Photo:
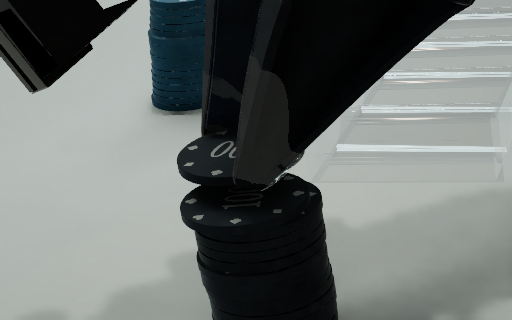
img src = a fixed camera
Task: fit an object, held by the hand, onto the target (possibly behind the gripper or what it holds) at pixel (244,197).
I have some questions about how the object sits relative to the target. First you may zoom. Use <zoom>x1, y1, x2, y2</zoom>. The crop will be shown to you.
<zoom>140, 50, 410, 320</zoom>
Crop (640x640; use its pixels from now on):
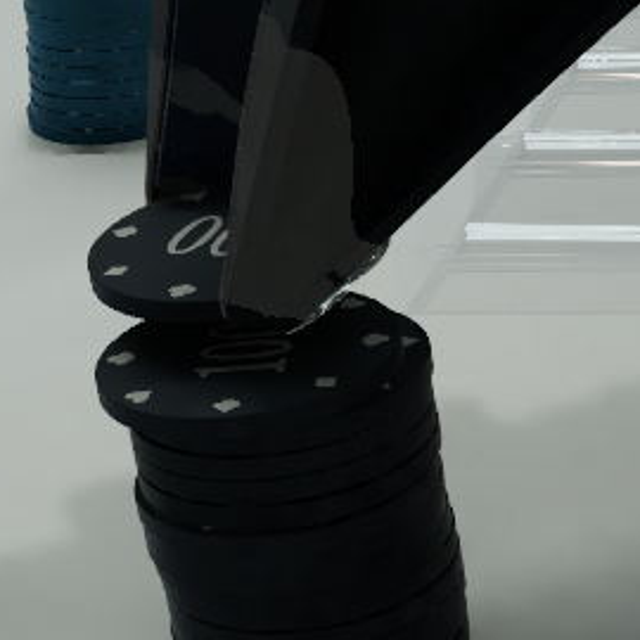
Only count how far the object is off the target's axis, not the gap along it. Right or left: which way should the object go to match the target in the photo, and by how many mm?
Left, 1.1 mm
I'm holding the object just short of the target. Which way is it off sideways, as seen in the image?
Right.
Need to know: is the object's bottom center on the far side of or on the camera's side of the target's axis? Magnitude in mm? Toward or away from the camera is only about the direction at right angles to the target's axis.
12.0 mm to the far side
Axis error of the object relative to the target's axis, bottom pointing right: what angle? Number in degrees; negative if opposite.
1
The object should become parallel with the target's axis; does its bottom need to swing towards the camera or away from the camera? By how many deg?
1° towards
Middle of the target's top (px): (246, 348)
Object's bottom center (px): (240, 257)
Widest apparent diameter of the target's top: 310 px
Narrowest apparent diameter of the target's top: 124 px
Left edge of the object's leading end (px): (91, 283)
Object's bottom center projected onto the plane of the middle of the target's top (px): (249, 310)
